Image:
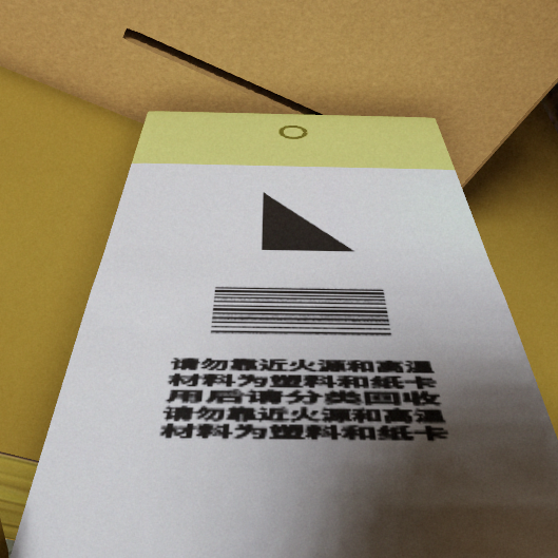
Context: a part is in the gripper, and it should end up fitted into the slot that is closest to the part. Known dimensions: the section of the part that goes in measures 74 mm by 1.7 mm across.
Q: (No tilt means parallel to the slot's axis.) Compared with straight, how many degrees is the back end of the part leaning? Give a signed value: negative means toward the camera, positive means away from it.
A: -5°
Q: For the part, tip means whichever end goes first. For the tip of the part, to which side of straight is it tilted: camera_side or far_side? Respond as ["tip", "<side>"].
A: ["tip", "far_side"]
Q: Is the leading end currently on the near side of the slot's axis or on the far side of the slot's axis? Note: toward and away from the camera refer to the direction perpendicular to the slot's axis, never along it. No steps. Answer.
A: far side
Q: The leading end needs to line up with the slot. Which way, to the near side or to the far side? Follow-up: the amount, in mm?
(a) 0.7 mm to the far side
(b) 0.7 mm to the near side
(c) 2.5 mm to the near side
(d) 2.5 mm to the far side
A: c
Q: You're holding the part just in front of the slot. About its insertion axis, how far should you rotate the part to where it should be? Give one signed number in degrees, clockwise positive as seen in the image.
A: +26°
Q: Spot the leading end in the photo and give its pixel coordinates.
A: (292, 115)
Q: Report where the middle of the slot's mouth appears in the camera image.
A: (262, 94)
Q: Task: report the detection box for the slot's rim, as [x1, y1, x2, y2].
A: [122, 27, 387, 152]
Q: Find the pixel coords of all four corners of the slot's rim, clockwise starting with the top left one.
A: (127, 27), (387, 143), (380, 152), (122, 38)
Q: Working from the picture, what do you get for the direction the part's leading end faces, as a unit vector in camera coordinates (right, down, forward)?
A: [-0.01, -0.60, 0.80]
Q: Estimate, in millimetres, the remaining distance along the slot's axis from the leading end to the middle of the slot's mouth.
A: 6.4 mm
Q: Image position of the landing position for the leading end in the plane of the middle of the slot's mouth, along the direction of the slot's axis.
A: (291, 101)
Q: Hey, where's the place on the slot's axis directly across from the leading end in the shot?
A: (262, 107)
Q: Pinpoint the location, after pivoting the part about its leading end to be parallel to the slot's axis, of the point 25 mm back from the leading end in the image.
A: (294, 176)
